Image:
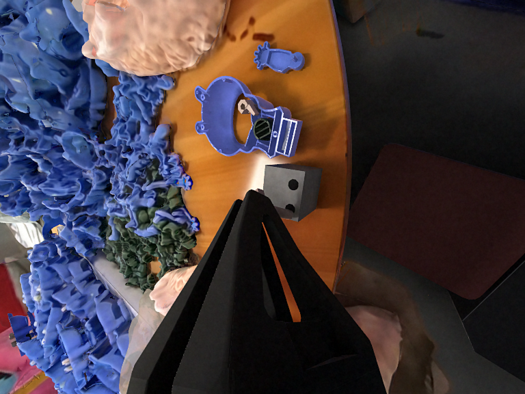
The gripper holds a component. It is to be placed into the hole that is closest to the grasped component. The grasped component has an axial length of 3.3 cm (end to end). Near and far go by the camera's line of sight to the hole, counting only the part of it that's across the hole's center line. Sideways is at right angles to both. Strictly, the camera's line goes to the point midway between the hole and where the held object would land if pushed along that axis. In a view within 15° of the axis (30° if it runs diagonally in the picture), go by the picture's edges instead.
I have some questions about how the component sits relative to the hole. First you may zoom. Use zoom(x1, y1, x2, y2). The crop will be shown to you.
zoom(230, 170, 330, 270)
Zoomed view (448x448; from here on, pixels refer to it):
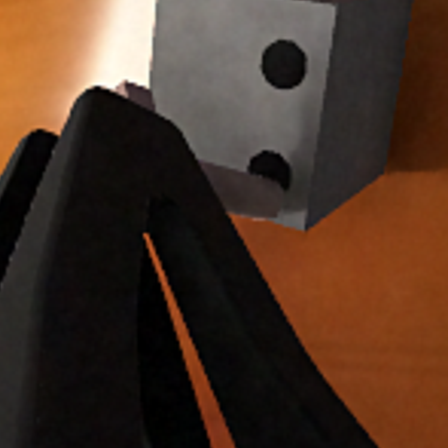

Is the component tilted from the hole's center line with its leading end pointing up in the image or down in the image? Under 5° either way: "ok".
Down

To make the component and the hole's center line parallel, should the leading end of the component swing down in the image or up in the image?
Up

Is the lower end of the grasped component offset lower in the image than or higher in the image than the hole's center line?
Lower

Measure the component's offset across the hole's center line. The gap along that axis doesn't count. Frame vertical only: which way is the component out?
Toward the bottom
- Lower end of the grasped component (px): [267, 199]
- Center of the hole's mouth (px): [269, 174]
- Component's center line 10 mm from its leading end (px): [224, 189]
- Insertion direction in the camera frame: [0.54, -0.17, 0.82]
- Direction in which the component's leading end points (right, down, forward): [0.70, 0.21, 0.68]
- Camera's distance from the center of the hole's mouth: 13.1 cm
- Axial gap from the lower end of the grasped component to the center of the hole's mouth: 3.1 mm
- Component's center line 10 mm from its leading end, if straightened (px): [237, 218]
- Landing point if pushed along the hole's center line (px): [276, 194]
